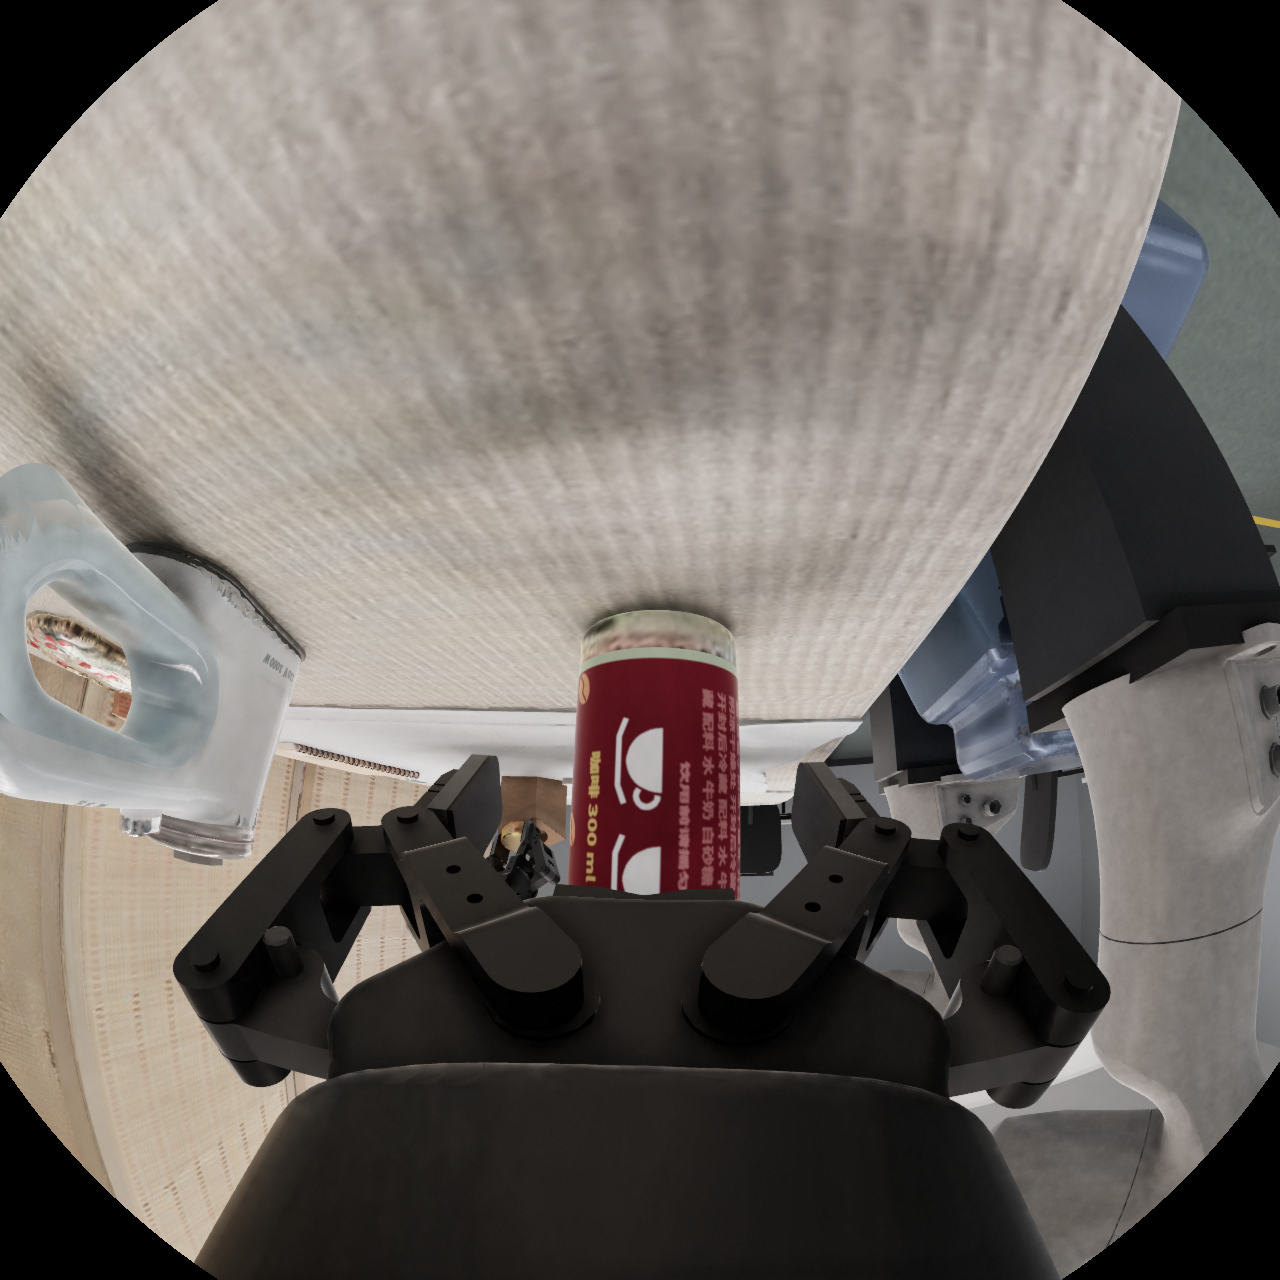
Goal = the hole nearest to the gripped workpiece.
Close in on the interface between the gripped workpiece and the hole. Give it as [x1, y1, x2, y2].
[450, 770, 550, 870]
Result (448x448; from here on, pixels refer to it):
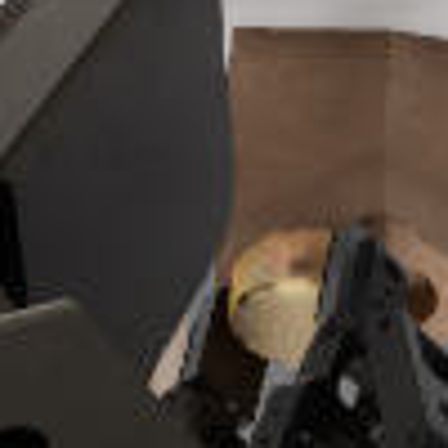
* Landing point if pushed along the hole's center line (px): (307, 256)
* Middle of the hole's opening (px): (364, 298)
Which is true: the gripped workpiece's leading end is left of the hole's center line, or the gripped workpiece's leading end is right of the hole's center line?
Left
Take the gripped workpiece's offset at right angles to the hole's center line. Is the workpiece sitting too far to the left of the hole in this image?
Yes
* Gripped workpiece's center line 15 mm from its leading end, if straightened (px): (305, 317)
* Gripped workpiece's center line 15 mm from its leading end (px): (304, 316)
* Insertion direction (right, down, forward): [-0.13, -0.57, 0.82]
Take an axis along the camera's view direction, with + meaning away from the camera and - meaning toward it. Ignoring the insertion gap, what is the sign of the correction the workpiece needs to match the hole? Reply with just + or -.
+
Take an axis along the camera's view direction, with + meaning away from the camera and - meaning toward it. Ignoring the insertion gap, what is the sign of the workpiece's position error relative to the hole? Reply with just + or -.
-
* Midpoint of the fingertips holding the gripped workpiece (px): (300, 292)
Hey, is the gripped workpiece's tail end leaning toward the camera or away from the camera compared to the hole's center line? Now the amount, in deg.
Toward, 3 deg
